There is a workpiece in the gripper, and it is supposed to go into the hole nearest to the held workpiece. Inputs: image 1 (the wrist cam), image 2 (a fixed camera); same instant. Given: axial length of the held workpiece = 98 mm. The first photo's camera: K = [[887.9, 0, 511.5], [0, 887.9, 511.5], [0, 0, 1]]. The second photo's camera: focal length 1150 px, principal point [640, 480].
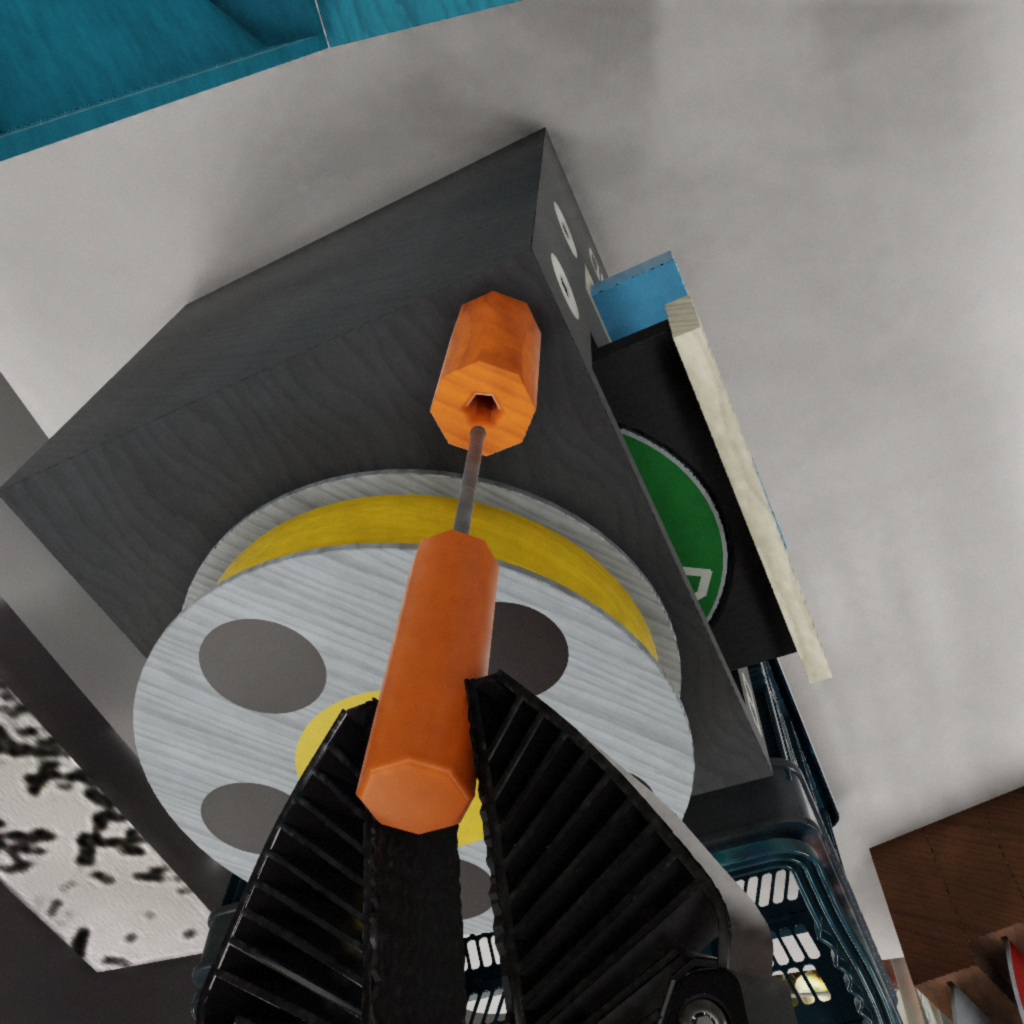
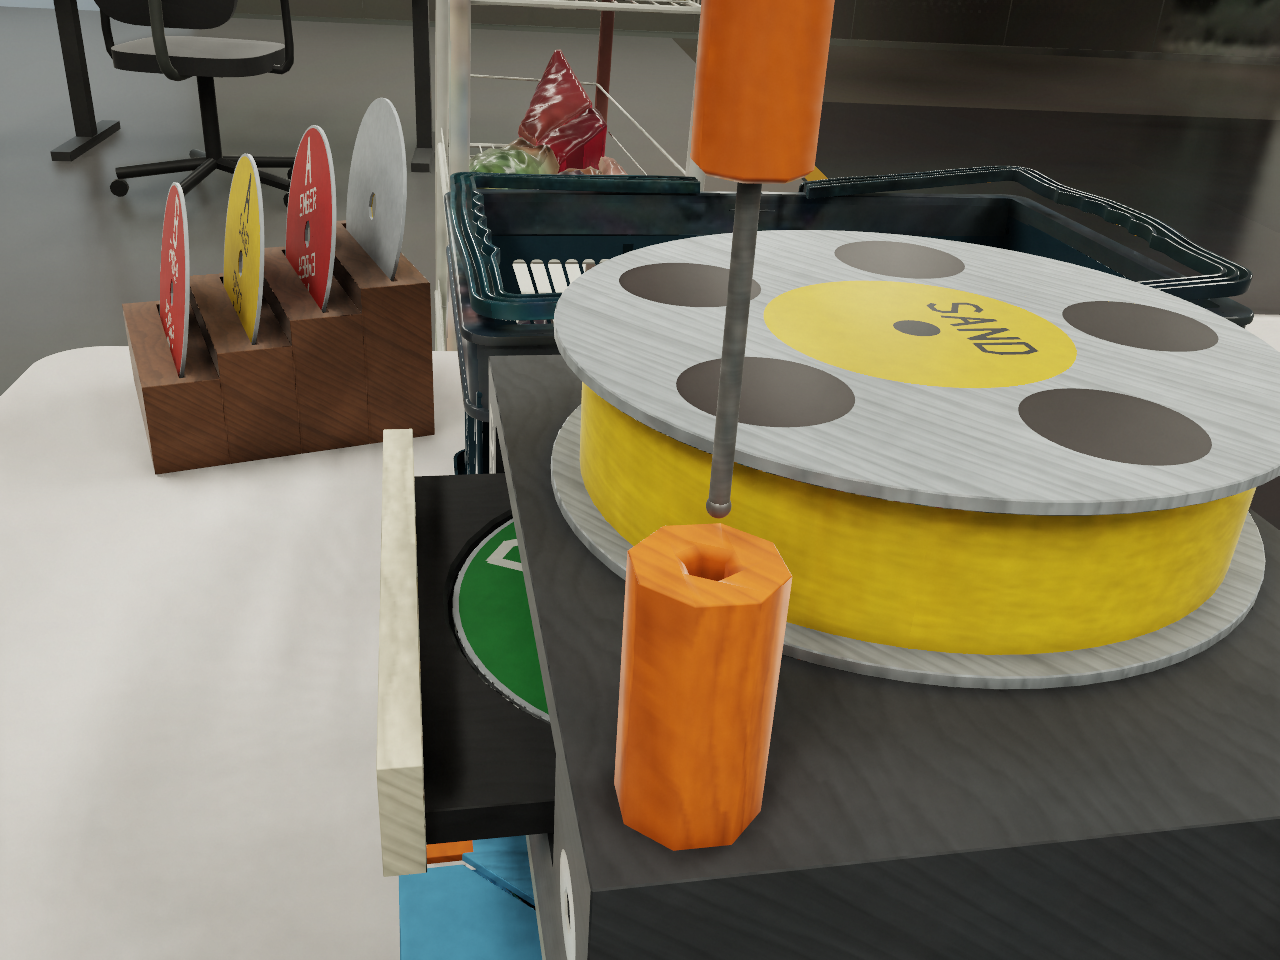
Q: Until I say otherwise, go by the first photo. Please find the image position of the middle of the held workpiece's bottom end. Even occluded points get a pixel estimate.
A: [478, 430]

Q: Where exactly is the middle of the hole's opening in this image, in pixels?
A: [482, 410]

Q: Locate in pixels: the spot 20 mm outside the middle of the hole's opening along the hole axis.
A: [474, 454]

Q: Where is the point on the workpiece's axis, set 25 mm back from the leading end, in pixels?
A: [468, 491]

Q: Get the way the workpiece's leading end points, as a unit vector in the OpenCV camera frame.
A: [0.05, -0.55, 0.83]

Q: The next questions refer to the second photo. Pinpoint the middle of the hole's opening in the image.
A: [709, 561]

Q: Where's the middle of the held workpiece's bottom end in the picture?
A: [717, 516]

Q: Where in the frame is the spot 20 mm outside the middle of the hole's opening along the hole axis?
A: [721, 434]

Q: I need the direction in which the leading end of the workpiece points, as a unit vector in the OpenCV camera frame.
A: [-0.05, 0.89, 0.46]

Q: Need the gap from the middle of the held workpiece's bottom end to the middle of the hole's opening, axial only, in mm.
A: 6.6 mm

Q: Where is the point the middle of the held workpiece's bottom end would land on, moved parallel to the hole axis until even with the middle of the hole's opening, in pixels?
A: [713, 557]

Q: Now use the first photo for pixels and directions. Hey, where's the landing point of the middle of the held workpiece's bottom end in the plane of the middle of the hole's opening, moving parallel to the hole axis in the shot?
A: [481, 416]

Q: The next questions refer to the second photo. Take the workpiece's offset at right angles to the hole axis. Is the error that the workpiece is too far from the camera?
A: Yes

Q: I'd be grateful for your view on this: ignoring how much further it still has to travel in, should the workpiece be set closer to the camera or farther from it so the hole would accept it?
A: closer

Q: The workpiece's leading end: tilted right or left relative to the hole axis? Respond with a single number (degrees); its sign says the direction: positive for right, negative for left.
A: 0

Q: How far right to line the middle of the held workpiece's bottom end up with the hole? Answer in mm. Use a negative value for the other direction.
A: -0.6

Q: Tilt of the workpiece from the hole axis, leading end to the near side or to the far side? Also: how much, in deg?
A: 0 degrees
